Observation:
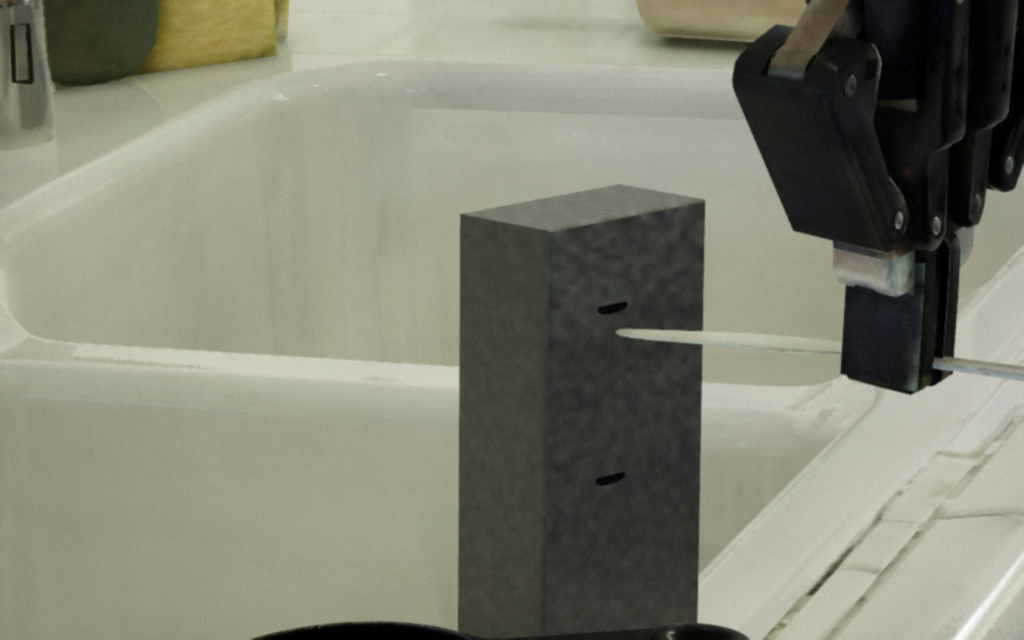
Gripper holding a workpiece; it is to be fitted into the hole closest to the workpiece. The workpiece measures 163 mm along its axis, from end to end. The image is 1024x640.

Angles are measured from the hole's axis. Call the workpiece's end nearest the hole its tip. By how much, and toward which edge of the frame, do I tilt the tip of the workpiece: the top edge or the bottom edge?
4° toward the top edge

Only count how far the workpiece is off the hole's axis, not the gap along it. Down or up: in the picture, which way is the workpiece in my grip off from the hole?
down

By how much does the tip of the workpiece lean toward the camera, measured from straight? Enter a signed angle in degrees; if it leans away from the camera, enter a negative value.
10°

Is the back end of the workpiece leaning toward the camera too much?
No

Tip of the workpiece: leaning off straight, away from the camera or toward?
Toward
